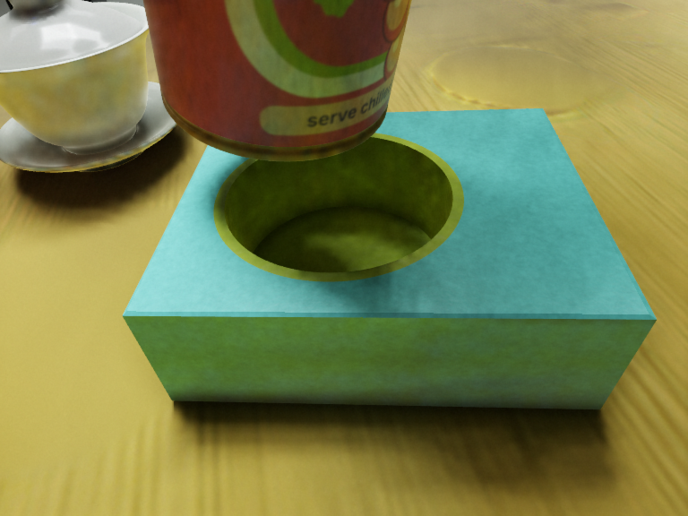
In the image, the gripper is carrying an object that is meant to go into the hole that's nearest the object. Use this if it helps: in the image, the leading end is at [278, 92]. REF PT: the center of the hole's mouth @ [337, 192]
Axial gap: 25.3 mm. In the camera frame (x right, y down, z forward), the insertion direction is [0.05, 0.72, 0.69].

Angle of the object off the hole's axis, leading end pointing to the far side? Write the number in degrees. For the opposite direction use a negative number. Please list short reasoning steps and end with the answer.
Leading end at [278, 92]
20 mm back along its center line: [279, 24]
If it were straight, that would be at [267, 20]
The difference has a component of 3.2 px to the near side
At about 1.2 px/mm, that's 3.2 / 1.2 = 2.7 mm
Its rear end leans asin(2.7 / 20) = 8° that way, so its leading end points to the far side
Answer: 8
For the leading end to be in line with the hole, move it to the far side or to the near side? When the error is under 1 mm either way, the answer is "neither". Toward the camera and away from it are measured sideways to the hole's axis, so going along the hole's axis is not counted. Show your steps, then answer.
Leading end at [278, 92], hole at [337, 192]
Gap along the axis ≈ 25.3 mm
Pushed straight in, it lands at [289, 165]
Its miss has a component of 31.6 px to the far side
Scale that way ≈ 1.76 px/mm
Offset = 31.6 / 1.76 = 18.0 mm
Answer: Near side
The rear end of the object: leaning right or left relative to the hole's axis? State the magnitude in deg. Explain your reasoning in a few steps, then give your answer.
Leading end at [278, 92]
20 mm back along its center line: [279, 24]
If it were straight, that would be at [267, 20]
The difference has a component of 12.2 px right
At about 3.78 px/mm, that's 12.2 / 3.78 = 3.2 mm
Its rear end leans asin(3.2 / 20) = 9° that way, so its leading end points left
Answer: Right, 9°
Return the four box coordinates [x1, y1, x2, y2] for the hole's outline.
[224, 135, 452, 272]
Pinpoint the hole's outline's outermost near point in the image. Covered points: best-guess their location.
[352, 271]
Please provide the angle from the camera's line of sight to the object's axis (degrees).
59°
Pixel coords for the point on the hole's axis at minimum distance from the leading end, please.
[331, 115]
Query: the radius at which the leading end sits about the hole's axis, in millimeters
22.9 mm
